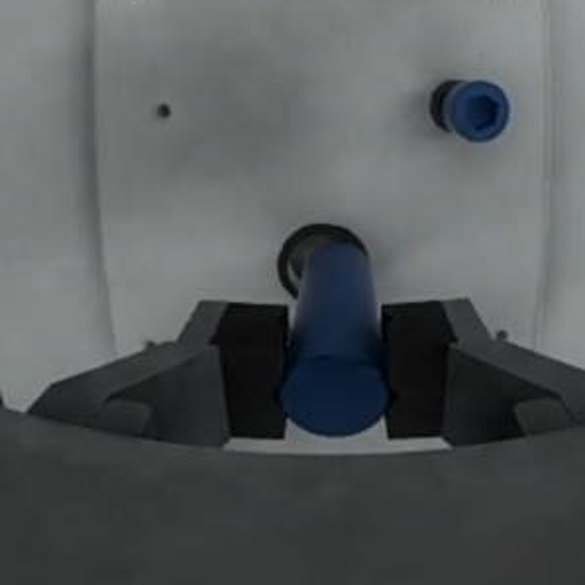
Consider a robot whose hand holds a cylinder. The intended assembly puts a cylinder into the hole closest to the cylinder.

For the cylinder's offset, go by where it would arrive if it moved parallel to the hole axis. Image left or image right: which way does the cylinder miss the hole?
Image right

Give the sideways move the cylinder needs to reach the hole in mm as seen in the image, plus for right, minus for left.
-3 mm

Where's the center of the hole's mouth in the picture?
(324, 267)

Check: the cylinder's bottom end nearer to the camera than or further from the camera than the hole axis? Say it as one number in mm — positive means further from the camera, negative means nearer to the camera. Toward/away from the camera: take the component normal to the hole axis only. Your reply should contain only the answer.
1

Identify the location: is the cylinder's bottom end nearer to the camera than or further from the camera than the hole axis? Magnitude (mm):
1 mm further

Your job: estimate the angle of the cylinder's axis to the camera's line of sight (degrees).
22

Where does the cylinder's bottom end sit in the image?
(338, 273)

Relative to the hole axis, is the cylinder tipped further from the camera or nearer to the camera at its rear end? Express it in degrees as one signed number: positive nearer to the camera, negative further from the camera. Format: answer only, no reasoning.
-1

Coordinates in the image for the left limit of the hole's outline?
(288, 271)

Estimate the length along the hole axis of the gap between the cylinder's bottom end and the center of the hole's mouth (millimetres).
3

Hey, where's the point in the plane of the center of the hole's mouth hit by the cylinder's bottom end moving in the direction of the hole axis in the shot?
(337, 268)

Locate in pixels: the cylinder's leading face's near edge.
(333, 241)

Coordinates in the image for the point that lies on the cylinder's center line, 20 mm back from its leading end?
(337, 310)

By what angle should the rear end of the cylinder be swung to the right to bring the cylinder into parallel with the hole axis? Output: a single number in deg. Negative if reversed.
4

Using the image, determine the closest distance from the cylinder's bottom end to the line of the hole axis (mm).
3
